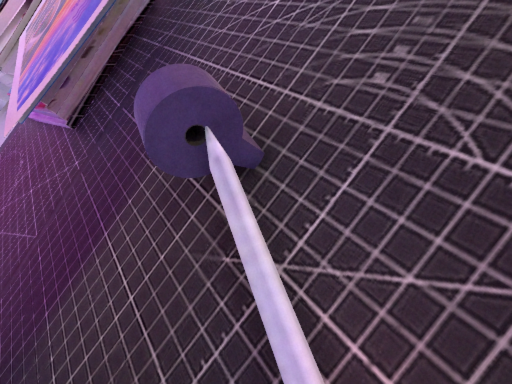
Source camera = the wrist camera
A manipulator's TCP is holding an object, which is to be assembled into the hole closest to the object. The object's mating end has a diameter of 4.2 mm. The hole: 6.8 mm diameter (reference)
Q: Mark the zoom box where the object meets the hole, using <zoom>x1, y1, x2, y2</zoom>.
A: <zoom>160, 80, 260, 180</zoom>
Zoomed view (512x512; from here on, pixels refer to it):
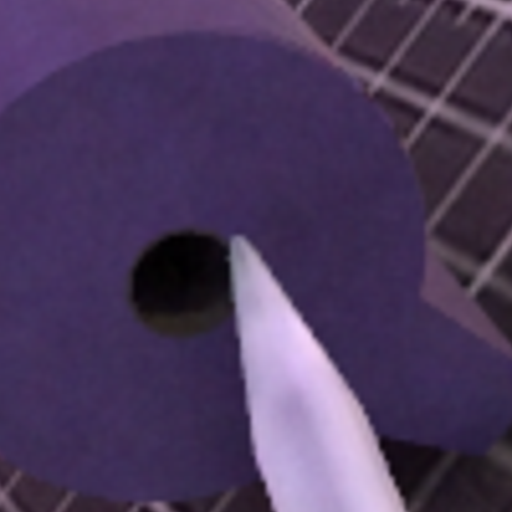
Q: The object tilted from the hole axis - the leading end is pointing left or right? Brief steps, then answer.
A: Leading end at [237, 241]
10 mm back along its center line: [275, 340]
If it were straight, that would be at [287, 316]
The difference has a component of 13.1 px left
At about 17.35 px/mm, that's 13.1 / 17.35 = 0.8 mm
Its back end leans asin(0.8 / 10) = 5° that way, so its leading end points right
=> Right
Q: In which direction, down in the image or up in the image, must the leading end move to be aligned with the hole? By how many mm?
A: Down, 2.6 mm
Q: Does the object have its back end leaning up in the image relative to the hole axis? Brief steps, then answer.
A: Leading end at [237, 241]
10 mm back along its center line: [275, 340]
If it were straight, that would be at [287, 316]
The difference has a component of 22.2 px down in the image
At about 15.64 px/mm, that's 22.2 / 15.64 = 1.4 mm
Its back end leans asin(1.4 / 10) = 8° that way, so its leading end points up in the image
=> No
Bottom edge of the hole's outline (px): [191, 333]
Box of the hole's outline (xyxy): [131, 233, 239, 333]
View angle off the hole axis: 30°
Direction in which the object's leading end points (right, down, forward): [-0.31, -0.68, 0.67]
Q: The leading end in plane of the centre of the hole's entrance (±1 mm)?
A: Yes
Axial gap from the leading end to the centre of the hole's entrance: 0.8 mm
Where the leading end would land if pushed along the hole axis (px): [233, 235]
